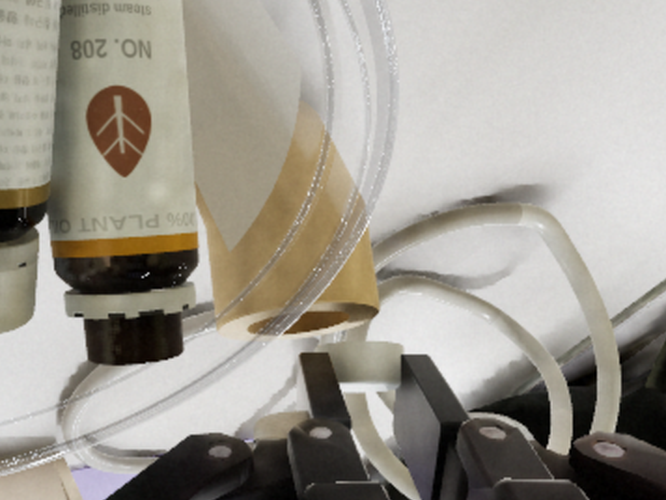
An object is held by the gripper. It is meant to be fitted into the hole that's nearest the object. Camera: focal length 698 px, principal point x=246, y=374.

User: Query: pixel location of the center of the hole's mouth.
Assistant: x=298, y=323

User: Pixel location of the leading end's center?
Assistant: x=359, y=347

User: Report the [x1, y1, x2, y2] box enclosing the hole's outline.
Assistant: [246, 310, 349, 335]

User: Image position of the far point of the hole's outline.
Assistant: x=301, y=333

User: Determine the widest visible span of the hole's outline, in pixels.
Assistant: 103 px

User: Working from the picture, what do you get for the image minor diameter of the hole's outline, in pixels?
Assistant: 21 px

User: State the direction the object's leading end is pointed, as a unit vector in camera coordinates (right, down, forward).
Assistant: [0.00, -0.99, 0.12]

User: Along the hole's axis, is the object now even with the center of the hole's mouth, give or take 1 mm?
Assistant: no

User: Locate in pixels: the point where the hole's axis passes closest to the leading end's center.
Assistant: x=302, y=355

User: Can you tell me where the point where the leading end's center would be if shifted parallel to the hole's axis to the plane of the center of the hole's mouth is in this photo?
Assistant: x=354, y=316

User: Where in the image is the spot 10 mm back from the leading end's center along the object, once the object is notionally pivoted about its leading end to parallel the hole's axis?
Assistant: x=364, y=387

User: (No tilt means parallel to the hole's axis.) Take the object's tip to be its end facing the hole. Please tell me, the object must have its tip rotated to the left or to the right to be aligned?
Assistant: To the left.

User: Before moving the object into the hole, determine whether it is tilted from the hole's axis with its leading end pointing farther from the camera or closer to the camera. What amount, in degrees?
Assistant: closer, 0.1°

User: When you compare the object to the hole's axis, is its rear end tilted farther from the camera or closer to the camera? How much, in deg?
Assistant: farther, 0.1°
